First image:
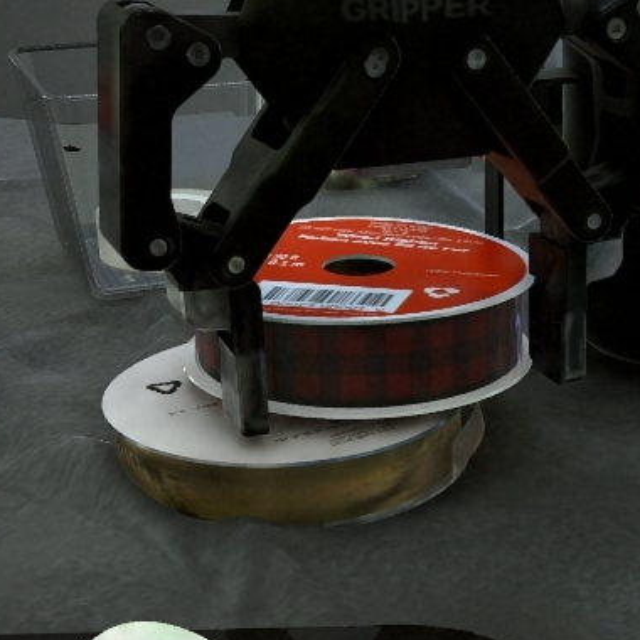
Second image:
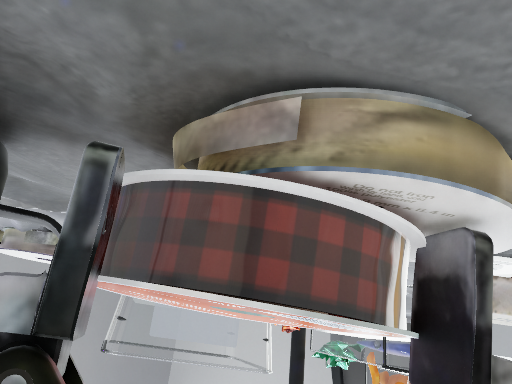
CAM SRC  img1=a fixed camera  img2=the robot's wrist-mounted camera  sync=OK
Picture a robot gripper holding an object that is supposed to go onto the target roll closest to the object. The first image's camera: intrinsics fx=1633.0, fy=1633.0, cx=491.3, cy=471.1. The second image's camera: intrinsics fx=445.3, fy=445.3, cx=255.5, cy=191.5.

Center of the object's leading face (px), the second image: (257, 229)
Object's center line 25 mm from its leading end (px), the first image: (358, 268)
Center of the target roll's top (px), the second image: (295, 224)
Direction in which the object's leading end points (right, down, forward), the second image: [0.16, -0.94, 0.30]
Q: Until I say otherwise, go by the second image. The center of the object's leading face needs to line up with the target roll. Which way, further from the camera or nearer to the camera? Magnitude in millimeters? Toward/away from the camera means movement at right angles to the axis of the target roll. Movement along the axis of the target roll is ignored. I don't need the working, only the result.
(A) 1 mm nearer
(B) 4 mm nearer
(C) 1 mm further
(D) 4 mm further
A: B
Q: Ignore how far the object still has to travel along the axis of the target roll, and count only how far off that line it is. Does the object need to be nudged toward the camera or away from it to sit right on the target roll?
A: Toward it
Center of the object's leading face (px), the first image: (359, 353)
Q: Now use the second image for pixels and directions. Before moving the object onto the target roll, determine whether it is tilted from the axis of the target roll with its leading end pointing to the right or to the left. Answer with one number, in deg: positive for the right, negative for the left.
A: +1
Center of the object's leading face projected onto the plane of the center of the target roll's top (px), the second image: (258, 222)
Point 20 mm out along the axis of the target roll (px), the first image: (331, 305)
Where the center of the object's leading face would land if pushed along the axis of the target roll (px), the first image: (360, 360)
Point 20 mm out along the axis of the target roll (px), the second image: (288, 290)
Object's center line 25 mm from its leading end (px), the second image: (244, 309)
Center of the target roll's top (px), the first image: (334, 373)
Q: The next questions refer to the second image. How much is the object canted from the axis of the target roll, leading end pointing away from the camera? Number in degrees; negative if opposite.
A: 0
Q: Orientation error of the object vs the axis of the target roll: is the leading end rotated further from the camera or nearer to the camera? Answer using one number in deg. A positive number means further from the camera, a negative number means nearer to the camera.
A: 0
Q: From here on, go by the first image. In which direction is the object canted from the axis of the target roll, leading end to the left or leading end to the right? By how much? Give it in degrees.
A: Left, 1°
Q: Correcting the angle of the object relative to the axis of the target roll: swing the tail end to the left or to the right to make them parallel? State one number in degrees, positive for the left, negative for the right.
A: +1
